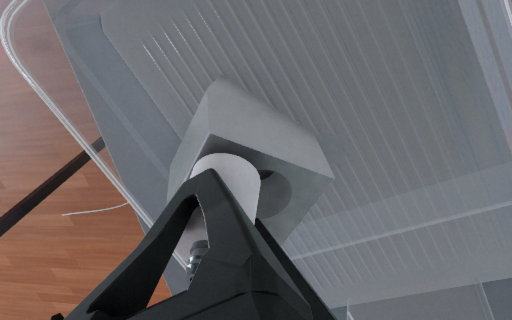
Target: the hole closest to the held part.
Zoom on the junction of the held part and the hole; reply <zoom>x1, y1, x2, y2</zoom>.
<zoom>80, 10, 360, 290</zoom>
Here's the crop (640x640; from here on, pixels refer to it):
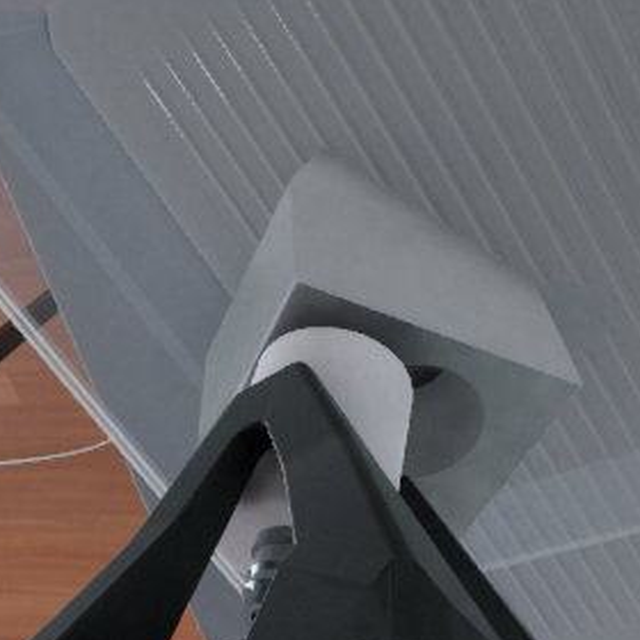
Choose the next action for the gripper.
Tilt the held part's tail end 15 deg right and 6 deg to the near side, pivoting on its leading end. Move the held part 13 mm right and 19 mm to the far side. Then slide it straight in.
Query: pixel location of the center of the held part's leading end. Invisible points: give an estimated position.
[336, 380]
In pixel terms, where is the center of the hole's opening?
[410, 425]
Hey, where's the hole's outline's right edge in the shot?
[485, 413]
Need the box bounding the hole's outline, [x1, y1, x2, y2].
[334, 365, 484, 479]
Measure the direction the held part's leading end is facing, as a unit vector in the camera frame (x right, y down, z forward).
[0.12, -0.69, 0.72]
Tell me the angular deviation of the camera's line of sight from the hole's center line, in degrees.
43 deg
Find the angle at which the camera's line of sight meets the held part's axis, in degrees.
48 deg
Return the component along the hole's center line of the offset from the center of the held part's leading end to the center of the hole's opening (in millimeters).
5 mm
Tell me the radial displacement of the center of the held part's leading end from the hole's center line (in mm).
24 mm
